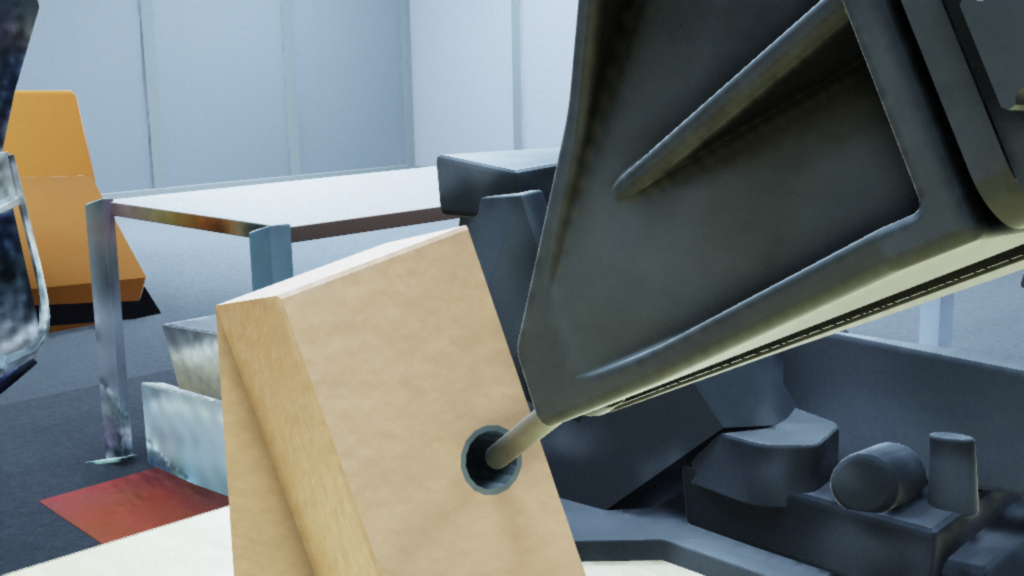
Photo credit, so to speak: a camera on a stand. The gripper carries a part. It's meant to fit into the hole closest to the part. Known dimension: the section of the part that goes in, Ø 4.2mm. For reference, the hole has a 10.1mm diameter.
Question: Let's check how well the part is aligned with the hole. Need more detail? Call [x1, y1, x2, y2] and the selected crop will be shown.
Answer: [440, 370, 630, 560]
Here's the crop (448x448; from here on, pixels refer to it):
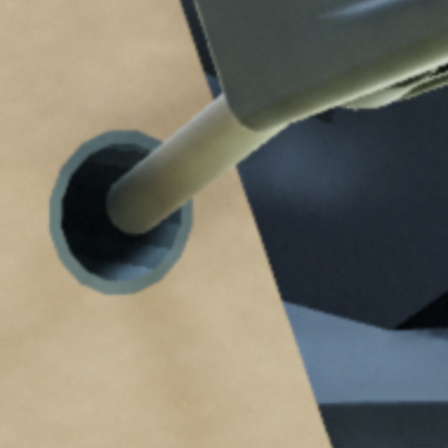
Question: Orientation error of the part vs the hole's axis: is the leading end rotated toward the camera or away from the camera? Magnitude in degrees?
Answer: away, 12 degrees
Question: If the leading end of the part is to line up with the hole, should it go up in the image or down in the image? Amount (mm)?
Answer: 0 mm
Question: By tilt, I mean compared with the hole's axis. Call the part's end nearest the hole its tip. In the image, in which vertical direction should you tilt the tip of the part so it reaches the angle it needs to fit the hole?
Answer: Up
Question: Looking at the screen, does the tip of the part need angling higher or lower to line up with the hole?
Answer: Higher
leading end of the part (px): (128, 209)
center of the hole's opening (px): (122, 212)
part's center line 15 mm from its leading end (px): (198, 154)
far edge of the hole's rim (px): (181, 221)
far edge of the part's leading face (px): (156, 211)
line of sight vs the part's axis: 24 degrees
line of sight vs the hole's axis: 29 degrees
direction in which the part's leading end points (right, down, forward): [-0.33, 0.38, 0.86]
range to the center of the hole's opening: 20.6 cm
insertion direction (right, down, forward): [-0.49, 0.06, 0.87]
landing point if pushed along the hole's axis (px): (121, 208)
